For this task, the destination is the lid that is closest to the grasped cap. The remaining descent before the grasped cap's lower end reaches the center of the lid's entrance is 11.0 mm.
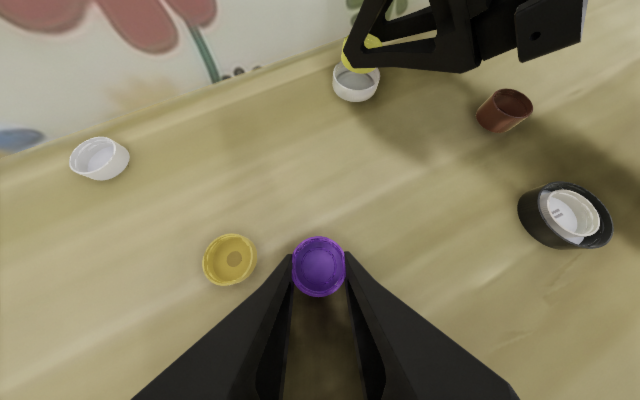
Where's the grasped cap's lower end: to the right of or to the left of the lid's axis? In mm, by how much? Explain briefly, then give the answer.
Lower end at (359, 60), lid at (356, 73)
Gap along the axis ≈ 11.0 mm
Pushed straight in, it lands at (356, 73)
Its miss has a component of 0.3 px to the right
Scale that way ≈ 1.18 px/mm
Offset = 0.3 / 1.18 = 0.3 mm
Answer: 0.3 mm right
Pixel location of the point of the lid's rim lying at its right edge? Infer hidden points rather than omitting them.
(378, 76)
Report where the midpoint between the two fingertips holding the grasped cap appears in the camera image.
(357, 46)
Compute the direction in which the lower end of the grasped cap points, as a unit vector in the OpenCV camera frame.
[-0.06, 0.30, 0.95]
